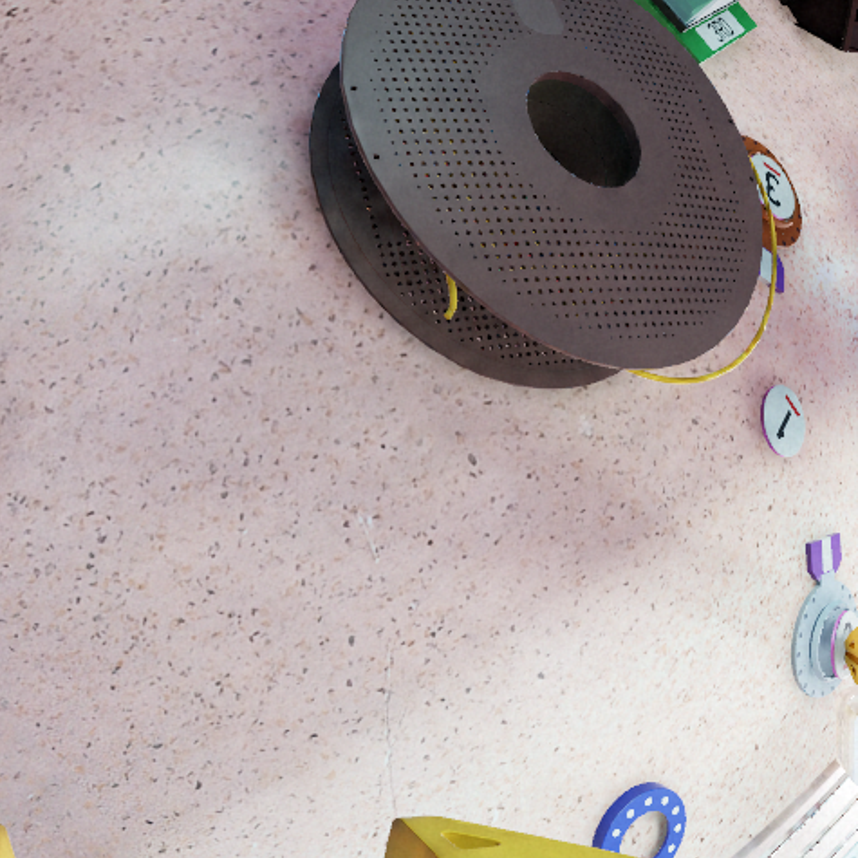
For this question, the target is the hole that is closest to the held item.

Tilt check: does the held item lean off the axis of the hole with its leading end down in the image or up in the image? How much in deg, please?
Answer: Down, 6°
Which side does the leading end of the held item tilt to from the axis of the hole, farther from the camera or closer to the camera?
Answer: Closer
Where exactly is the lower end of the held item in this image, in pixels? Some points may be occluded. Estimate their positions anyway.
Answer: x=843, y=644
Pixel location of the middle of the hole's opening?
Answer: x=837, y=642
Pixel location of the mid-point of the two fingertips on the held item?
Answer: x=848, y=646
